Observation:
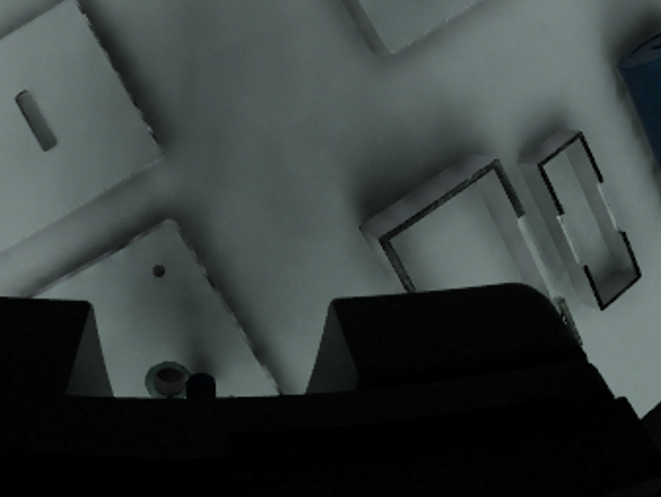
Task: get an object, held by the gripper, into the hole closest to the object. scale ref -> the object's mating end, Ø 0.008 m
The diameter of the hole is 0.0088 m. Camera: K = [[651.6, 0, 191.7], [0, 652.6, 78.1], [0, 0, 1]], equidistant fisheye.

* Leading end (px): (200, 383)
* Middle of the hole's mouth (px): (169, 382)
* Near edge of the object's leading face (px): (201, 371)
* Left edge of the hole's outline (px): (153, 381)
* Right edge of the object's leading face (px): (215, 384)
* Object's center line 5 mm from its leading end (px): (201, 393)
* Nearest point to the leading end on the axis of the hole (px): (169, 386)
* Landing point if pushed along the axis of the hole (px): (200, 379)
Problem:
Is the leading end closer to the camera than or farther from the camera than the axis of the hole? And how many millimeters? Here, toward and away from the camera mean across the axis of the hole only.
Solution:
Closer, 0.8 mm
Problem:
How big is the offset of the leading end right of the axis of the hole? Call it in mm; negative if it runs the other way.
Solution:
8.6
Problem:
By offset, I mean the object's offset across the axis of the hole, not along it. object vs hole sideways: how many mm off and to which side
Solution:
8.6 mm, right
